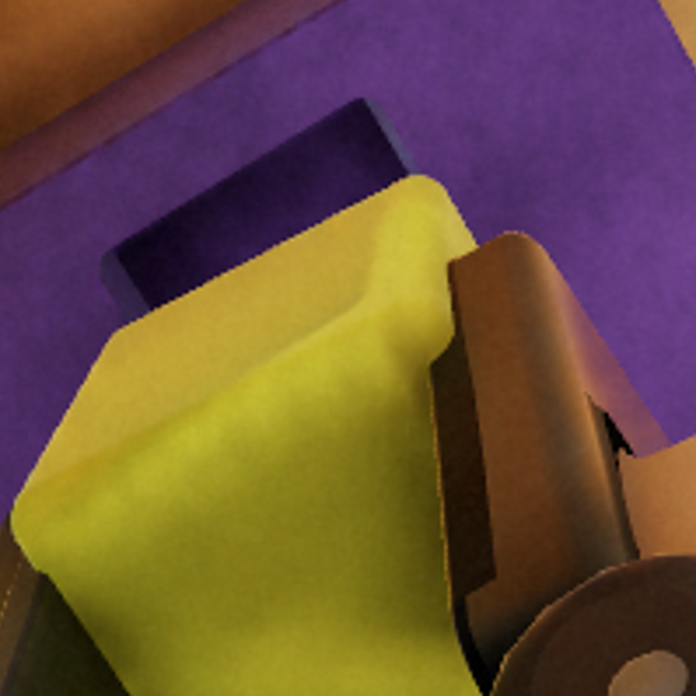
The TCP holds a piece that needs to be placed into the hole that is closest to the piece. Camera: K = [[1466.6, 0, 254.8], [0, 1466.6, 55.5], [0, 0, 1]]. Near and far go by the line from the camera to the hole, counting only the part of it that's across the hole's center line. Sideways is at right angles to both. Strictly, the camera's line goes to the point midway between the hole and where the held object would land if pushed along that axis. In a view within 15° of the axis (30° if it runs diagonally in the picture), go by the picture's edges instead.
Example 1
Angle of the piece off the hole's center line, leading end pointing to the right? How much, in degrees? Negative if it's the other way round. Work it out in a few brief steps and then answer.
Leading end at (357, 407)
20 mm back along its center line: (339, 542)
If it were straight, that would be at (412, 529)
The difference has a component of 72.3 px to the left
At about 15.83 px/mm, that's 72.3 / 15.83 = 4.6 mm
Its back end leans asin(4.6 / 20) = 13° that way, so its leading end points to the right
Final answer: 13

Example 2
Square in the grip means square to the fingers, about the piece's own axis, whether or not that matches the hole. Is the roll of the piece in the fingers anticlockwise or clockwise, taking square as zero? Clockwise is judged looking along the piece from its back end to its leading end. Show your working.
Across its leading end, its midline runs from (198, 486) to (525, 324)
Square in the fingers, that would run from (202, 492) to (521, 318)
So it's rolled about 2° clockwise
Final answer: clockwise
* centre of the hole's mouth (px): (313, 309)
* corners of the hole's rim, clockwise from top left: (88, 262), (371, 88), (529, 354), (258, 521)
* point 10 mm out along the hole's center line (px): (330, 345)
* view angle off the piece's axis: 25°
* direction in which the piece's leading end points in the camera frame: [0.12, -0.19, 0.97]
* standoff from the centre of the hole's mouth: 25.0 mm
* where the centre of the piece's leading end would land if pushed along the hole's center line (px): (311, 304)
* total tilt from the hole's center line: 14°
